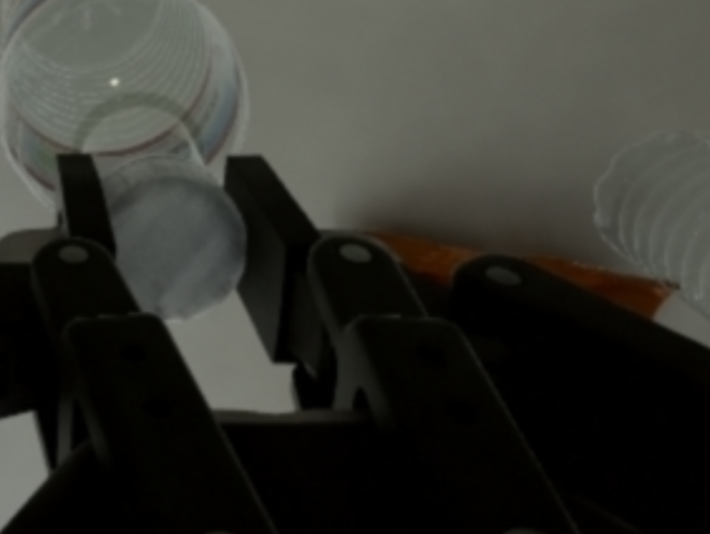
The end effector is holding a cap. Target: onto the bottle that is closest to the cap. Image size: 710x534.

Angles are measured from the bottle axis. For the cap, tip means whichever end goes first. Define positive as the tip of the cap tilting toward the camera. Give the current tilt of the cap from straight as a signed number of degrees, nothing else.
-8

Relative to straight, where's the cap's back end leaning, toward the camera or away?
It's leaning toward the camera.

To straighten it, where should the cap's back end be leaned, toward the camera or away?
It should be leaned away from the camera.

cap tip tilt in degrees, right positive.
-4

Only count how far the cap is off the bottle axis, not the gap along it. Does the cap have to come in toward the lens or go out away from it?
in

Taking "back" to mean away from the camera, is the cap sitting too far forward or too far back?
too far back

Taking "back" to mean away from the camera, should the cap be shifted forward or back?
forward
